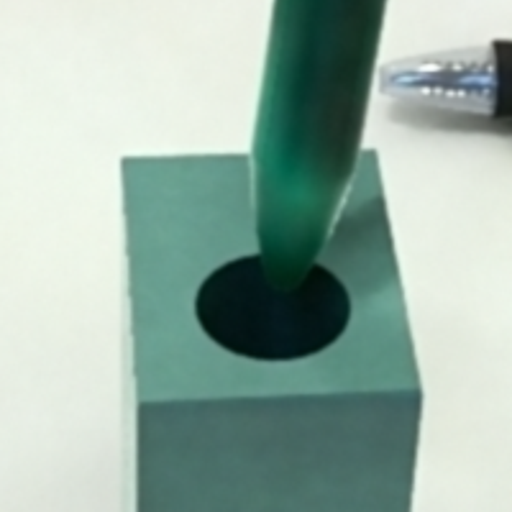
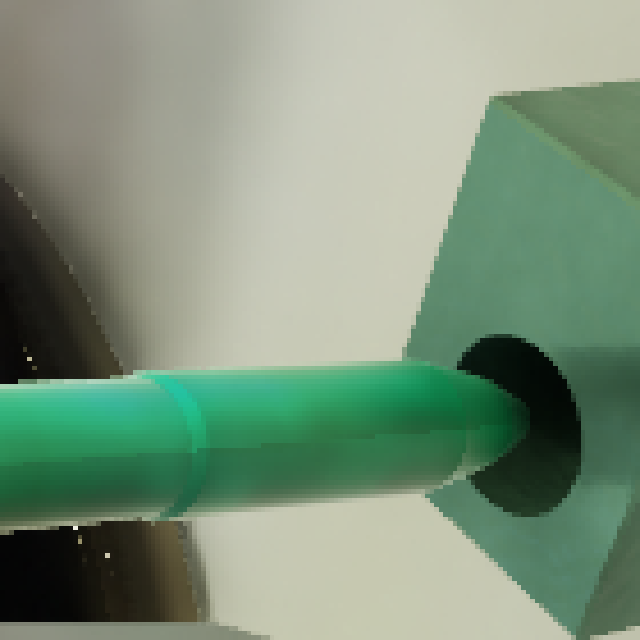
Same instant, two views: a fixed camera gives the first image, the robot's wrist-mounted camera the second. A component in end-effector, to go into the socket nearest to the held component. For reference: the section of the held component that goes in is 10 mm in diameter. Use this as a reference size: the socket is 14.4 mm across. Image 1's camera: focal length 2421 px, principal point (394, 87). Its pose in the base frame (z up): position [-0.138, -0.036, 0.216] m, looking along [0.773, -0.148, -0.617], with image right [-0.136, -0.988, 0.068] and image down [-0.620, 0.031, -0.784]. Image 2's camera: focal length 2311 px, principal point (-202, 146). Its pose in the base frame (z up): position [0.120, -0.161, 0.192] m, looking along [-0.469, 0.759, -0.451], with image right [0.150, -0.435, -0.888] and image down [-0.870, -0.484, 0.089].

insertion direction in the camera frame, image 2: [0.89, -0.09, 0.45]
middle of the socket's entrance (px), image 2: (512, 425)
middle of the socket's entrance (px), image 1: (273, 305)
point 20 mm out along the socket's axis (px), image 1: (281, 139)
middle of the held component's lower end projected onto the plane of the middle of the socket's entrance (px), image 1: (282, 293)
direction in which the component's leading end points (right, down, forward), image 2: [0.78, 0.03, 0.63]
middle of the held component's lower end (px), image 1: (282, 284)
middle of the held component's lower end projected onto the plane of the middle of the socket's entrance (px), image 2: (527, 416)

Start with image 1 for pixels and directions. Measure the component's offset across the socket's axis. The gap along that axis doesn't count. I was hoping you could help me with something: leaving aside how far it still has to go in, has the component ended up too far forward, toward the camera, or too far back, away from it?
back

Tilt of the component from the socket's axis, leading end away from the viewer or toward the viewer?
toward

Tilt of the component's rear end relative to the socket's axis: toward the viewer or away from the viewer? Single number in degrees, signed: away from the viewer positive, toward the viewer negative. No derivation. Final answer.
13

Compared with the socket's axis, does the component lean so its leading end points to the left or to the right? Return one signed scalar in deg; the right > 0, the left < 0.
-6

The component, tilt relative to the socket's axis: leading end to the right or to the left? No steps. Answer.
left
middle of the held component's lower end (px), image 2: (515, 418)
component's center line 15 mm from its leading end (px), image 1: (306, 141)
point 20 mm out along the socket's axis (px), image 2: (312, 463)
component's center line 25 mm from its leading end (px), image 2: (311, 433)
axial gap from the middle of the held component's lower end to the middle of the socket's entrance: 1.2 mm
